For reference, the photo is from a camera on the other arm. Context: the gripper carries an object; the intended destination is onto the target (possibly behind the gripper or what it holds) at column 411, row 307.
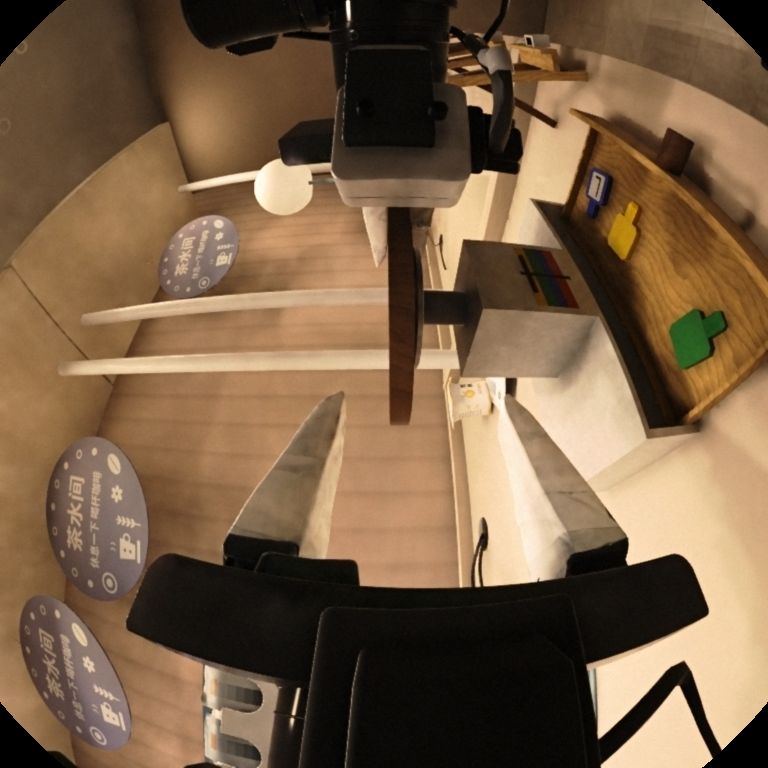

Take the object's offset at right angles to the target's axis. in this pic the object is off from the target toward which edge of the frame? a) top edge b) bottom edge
b
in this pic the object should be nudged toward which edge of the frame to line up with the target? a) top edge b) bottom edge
a
